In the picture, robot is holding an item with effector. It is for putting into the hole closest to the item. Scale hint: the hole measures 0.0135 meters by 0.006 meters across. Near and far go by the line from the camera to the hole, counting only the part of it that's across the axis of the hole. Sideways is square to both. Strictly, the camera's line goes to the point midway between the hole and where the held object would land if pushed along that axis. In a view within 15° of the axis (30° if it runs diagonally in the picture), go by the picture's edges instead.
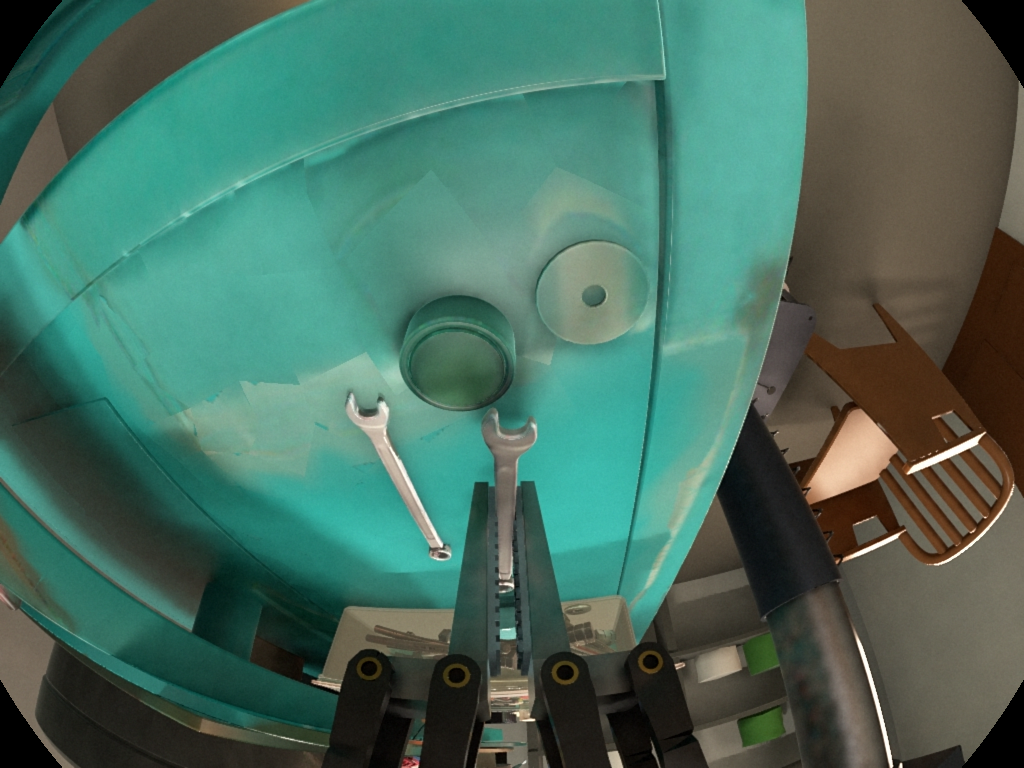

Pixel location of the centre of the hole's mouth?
(503,601)

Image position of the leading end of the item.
(500,588)

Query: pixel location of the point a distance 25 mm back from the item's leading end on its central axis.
(500,567)

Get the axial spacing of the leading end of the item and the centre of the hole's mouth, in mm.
11.4 mm

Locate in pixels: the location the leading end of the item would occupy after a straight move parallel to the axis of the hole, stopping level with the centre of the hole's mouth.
(503,596)

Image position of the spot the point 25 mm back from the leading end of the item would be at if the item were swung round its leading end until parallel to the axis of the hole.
(491,566)

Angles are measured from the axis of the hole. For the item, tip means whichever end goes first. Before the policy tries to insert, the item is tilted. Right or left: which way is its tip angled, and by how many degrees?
Left, 7 degrees

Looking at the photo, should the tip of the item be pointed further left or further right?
It should be pointed further right.

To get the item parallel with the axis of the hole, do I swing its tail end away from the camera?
yes

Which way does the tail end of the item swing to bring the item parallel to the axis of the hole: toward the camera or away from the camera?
away

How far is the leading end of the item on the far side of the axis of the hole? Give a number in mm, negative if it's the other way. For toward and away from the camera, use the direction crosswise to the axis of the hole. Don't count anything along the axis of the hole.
2.6

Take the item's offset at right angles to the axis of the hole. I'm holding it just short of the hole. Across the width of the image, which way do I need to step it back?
To the left.

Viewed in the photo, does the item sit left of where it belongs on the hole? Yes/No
No
